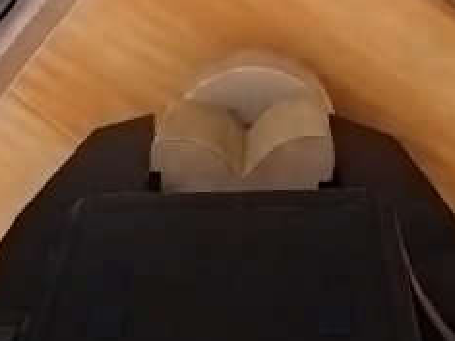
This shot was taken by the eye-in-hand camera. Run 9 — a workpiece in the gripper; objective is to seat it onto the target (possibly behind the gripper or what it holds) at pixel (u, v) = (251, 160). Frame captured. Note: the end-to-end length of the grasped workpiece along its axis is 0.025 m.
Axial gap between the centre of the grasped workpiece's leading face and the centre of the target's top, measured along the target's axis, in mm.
Hard to tell from nearly end-on: about 0 to 9 mm. A look from the side would settle it.
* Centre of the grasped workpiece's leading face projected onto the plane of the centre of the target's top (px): (248,172)
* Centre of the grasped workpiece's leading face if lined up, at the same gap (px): (251,164)
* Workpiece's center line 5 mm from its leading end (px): (247,186)
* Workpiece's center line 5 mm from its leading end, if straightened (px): (246,184)
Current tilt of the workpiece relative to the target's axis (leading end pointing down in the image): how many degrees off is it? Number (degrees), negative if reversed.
-4
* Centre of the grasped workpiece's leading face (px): (247,177)
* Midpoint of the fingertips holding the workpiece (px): (247,195)
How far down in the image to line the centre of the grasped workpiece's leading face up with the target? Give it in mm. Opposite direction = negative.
-1.8
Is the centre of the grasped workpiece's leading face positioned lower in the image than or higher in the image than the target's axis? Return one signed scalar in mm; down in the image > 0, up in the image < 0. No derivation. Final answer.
+1.8
